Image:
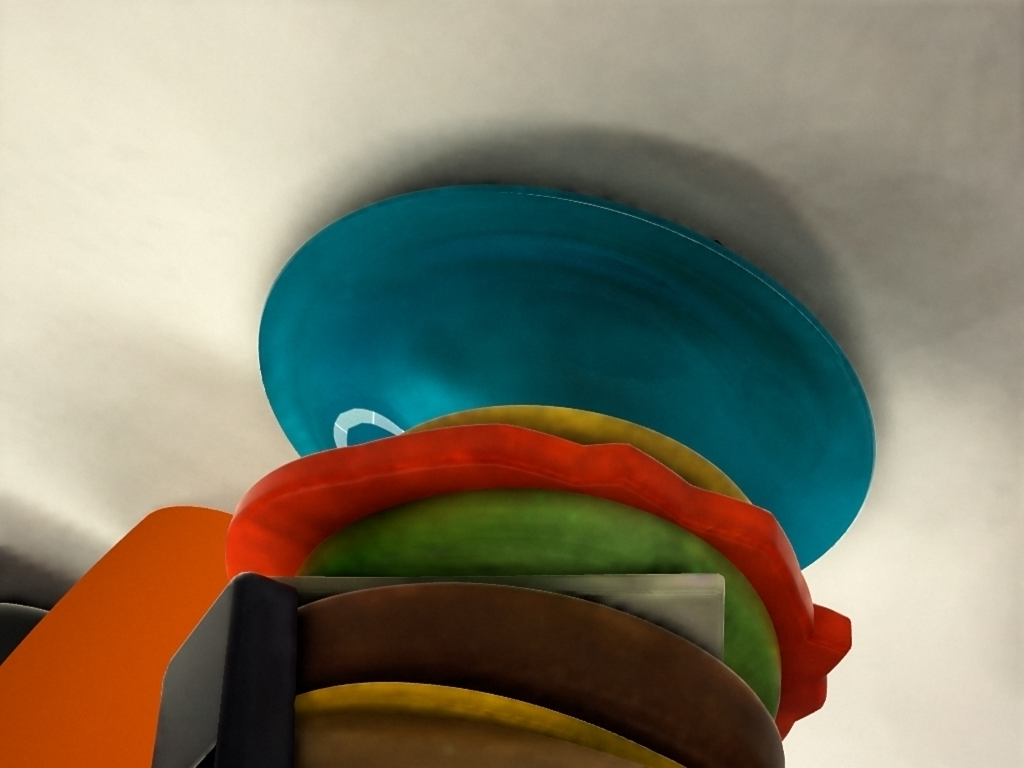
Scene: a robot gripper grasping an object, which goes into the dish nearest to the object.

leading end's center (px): (554, 533)
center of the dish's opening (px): (549, 439)
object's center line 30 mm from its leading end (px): (521, 729)
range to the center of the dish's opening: 17.4 cm
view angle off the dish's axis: 52 degrees
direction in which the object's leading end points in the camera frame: [0.17, -0.73, 0.66]
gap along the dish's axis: 20.6 mm
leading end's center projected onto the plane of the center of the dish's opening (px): (583, 427)
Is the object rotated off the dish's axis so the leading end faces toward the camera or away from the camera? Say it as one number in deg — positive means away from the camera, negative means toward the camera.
+1
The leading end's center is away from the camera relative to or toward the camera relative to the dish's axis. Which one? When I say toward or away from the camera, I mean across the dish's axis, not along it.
toward
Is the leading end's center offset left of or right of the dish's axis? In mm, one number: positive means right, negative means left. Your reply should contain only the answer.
+4.7
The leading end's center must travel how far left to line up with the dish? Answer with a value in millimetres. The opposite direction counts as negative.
+4.7
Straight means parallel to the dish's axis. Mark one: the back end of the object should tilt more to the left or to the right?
left
